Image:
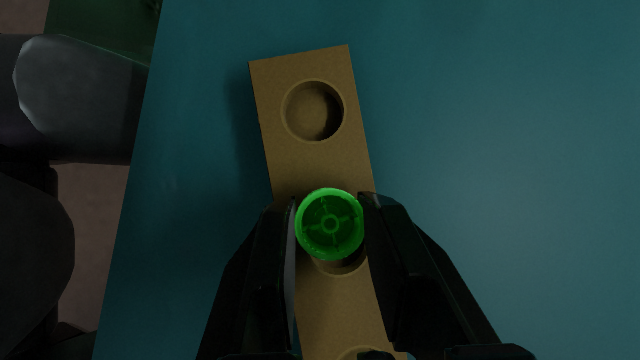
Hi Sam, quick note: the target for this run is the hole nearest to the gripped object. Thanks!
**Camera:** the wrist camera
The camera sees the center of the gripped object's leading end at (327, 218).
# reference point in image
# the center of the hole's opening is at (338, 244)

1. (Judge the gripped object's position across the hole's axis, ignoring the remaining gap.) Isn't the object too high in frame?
Yes
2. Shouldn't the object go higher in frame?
No
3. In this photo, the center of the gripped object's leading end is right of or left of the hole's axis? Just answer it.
left
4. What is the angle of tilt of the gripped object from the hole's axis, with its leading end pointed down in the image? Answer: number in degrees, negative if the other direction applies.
0
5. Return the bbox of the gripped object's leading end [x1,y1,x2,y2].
[296, 187, 358, 249]
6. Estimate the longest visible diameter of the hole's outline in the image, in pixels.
62 px
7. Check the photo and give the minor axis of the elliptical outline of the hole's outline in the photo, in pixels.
61 px
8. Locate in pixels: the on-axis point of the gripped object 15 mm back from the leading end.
(330, 224)
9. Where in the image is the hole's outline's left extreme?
(307, 244)
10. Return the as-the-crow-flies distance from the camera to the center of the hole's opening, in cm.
12.2 cm
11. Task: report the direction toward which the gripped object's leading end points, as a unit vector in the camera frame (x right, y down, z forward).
[-0.03, 0.01, 1.00]
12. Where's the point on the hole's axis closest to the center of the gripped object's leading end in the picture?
(339, 246)
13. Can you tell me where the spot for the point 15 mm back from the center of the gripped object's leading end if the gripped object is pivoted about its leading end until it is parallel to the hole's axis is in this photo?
(329, 224)
